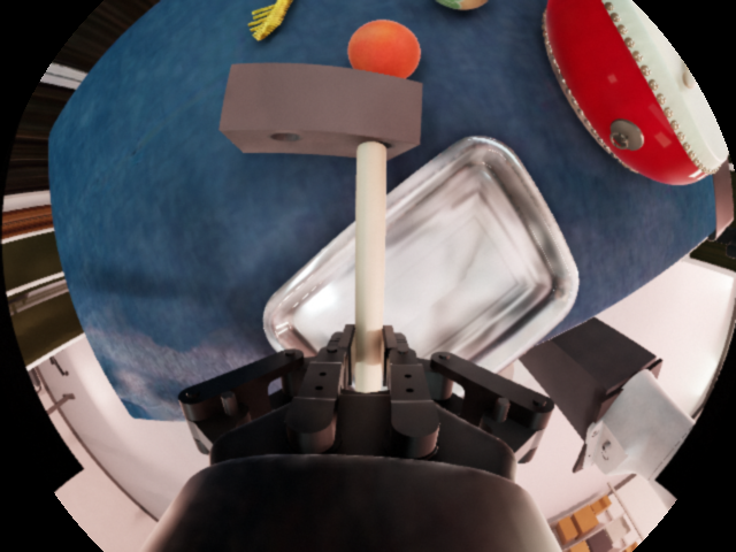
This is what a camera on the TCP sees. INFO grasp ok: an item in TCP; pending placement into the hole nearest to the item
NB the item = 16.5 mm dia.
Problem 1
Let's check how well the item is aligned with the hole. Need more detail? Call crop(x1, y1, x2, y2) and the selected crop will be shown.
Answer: crop(300, 80, 440, 220)
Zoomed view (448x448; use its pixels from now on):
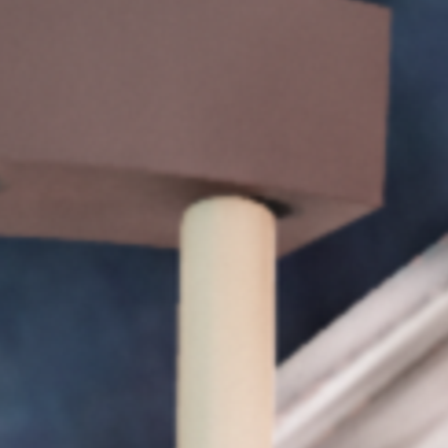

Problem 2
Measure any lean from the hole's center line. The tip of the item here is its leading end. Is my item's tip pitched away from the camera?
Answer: Yes.

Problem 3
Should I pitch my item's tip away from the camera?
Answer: No.

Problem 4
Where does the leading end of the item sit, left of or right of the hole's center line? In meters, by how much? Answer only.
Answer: 0.0035 m left

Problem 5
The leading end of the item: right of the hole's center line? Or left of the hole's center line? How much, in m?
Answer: 0.0035 m left

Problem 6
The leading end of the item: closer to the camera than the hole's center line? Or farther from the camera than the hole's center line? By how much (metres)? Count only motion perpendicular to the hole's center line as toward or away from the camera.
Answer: Hard to tell from this view: somewhere between 0.0110 m closer and 0.0010 m farther. I'd look again from closer, or from another side.
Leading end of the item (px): (228, 206)
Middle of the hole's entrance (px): (247, 208)
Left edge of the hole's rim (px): (201, 204)
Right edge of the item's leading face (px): (270, 207)
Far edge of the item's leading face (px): (228, 219)
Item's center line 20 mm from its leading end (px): (226, 313)
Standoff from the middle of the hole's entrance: 0.0023 m
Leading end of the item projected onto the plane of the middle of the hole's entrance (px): (229, 194)
